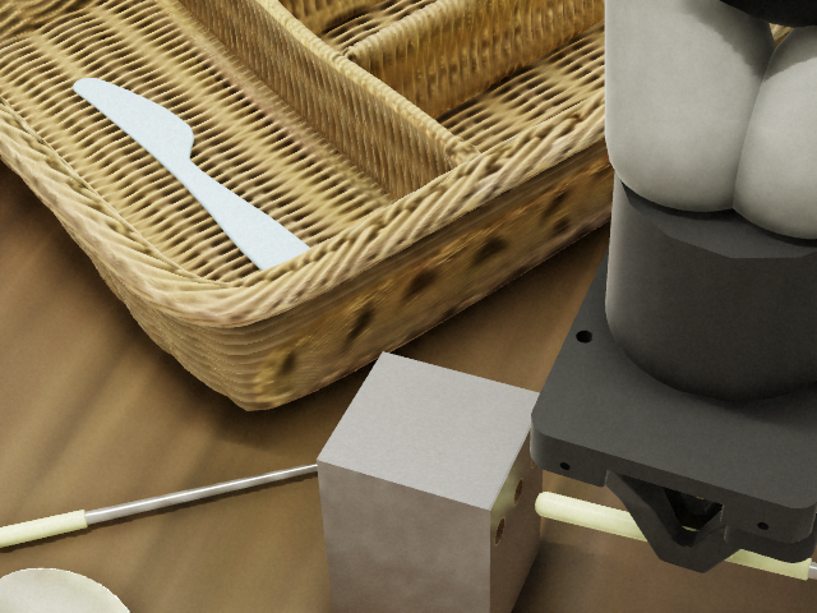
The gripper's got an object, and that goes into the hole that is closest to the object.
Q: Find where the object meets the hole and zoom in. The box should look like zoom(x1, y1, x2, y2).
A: zoom(500, 430, 680, 610)
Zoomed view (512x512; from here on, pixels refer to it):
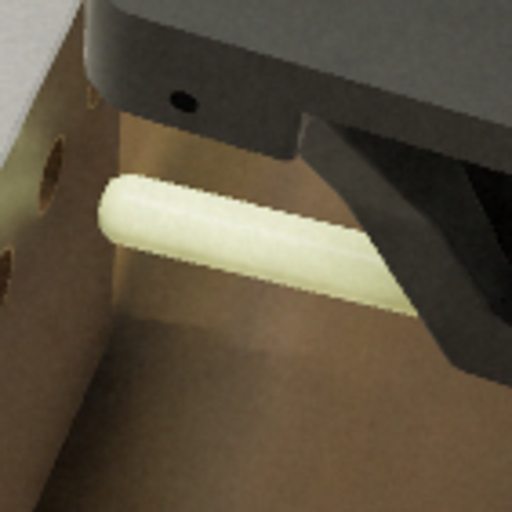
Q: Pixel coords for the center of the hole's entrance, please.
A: (51, 175)
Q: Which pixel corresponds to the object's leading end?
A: (103, 204)
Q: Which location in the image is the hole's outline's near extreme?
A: (43, 172)
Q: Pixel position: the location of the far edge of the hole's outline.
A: (58, 177)
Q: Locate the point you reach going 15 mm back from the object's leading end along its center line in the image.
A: (242, 238)
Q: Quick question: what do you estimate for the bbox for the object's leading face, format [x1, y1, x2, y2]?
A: [93, 172, 114, 235]
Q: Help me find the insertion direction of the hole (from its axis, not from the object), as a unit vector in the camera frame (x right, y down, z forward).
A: [-0.92, -0.23, 0.31]
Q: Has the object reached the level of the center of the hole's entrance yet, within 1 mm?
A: no
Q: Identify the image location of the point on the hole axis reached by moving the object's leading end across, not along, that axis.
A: (109, 191)
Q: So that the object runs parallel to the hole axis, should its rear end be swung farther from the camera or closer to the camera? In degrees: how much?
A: 3.1° farther
